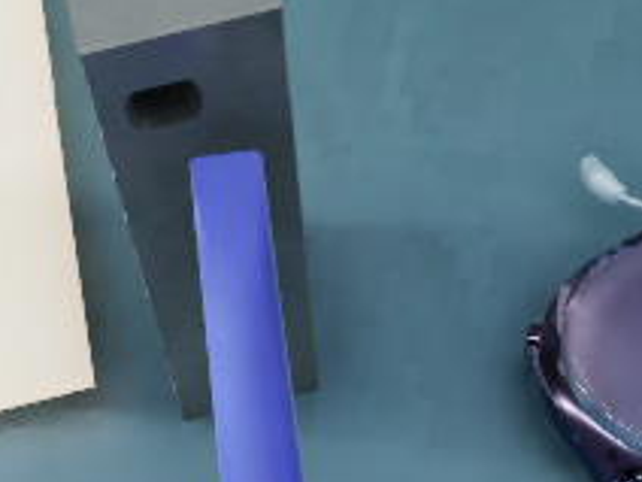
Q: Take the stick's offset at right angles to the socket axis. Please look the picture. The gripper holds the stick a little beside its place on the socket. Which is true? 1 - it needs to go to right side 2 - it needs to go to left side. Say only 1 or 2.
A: 2
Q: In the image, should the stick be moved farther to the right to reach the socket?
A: No
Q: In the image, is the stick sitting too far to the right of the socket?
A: Yes
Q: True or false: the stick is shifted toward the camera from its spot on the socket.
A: False
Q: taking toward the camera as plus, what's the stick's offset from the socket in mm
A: -2.8 mm
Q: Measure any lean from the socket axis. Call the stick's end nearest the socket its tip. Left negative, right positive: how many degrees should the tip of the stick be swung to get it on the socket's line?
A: -7°
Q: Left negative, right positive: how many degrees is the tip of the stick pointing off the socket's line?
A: 7°
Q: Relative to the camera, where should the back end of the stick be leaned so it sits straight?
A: Toward the camera
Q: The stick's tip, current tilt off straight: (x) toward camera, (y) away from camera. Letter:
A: x
